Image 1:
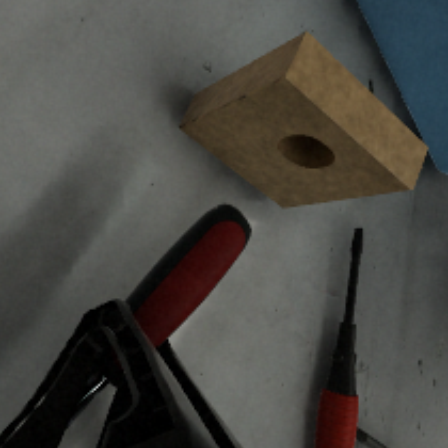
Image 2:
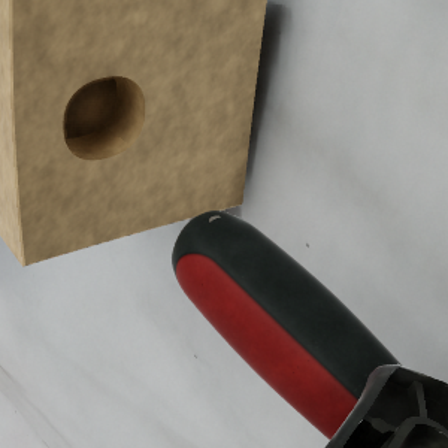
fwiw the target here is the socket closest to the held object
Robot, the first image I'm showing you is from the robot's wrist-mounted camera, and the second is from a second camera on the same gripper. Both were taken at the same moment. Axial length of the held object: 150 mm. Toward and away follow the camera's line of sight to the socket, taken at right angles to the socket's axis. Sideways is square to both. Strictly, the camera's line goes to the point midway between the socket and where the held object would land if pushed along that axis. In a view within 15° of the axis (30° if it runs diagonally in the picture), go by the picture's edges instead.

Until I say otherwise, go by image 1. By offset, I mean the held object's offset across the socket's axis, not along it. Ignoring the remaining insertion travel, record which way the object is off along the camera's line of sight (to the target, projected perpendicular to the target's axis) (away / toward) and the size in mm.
Toward, 4.6 mm
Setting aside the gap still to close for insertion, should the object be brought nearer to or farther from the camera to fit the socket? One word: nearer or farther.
farther
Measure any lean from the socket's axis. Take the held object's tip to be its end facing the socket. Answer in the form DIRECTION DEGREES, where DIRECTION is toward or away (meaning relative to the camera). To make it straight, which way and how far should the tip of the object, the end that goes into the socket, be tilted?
toward 2
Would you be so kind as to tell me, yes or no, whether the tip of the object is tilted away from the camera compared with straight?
Yes
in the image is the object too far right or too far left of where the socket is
too far left
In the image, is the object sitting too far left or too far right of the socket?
Left
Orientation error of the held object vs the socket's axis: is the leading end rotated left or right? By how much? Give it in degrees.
Right, 16 degrees
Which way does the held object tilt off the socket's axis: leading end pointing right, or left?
Right
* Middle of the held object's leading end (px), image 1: (238, 214)
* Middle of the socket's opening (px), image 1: (305, 152)
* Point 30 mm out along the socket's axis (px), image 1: (274, 224)
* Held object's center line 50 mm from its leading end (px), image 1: (136, 325)
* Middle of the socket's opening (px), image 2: (105, 118)
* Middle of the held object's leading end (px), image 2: (192, 232)
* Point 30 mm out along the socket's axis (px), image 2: (173, 169)
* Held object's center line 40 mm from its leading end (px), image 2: (333, 375)
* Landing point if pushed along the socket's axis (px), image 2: (115, 168)
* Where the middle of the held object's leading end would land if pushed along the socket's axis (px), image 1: (275, 133)
